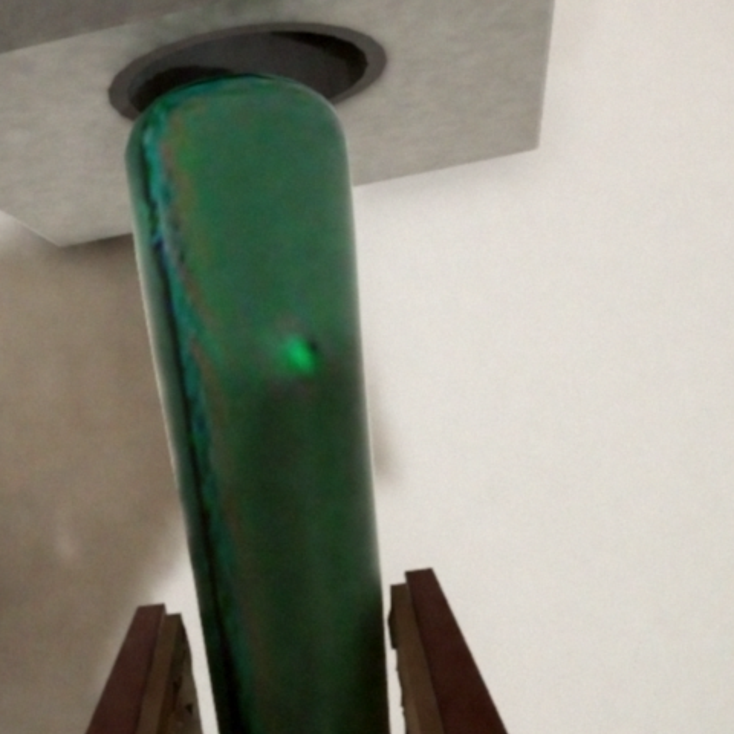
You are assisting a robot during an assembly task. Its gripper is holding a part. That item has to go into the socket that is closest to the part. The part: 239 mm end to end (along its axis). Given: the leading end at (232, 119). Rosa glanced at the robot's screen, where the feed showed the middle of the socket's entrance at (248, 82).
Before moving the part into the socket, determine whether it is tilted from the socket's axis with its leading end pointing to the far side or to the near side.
Far side
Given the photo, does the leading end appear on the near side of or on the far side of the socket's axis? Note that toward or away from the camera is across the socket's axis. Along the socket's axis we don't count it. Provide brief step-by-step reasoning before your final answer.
Leading end at (232, 119), socket at (248, 82)
Gap along the axis ≈ 4.7 mm
Pushed straight in, it lands at (227, 90)
Its miss has a component of 5.0 px to the far side
Scale that way ≈ 2.73 px/mm
Offset = 5.0 / 2.73 = 1.8 mm
So: Far side
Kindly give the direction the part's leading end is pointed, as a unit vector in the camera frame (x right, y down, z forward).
[-0.11, -0.87, 0.49]
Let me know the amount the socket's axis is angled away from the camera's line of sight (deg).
66
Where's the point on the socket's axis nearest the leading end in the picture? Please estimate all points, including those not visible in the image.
(253, 111)
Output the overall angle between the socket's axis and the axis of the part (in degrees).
12
